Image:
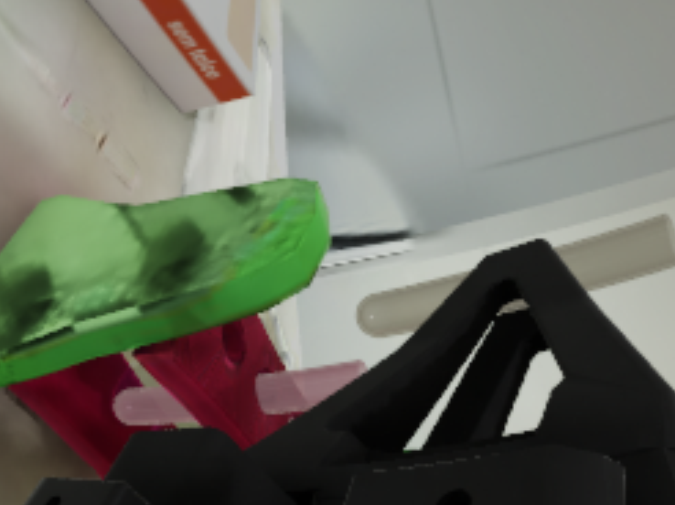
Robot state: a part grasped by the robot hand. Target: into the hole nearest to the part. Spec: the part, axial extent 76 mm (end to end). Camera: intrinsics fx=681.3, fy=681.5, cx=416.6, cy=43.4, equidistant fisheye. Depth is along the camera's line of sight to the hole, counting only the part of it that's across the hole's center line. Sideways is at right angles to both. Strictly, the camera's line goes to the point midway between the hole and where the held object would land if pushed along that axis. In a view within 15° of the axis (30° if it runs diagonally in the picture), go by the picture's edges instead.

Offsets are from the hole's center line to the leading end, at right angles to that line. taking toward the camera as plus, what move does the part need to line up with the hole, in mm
+5 mm
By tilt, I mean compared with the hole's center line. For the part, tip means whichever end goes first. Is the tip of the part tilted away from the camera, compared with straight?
Yes
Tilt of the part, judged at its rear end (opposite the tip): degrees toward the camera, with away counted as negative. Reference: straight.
19°
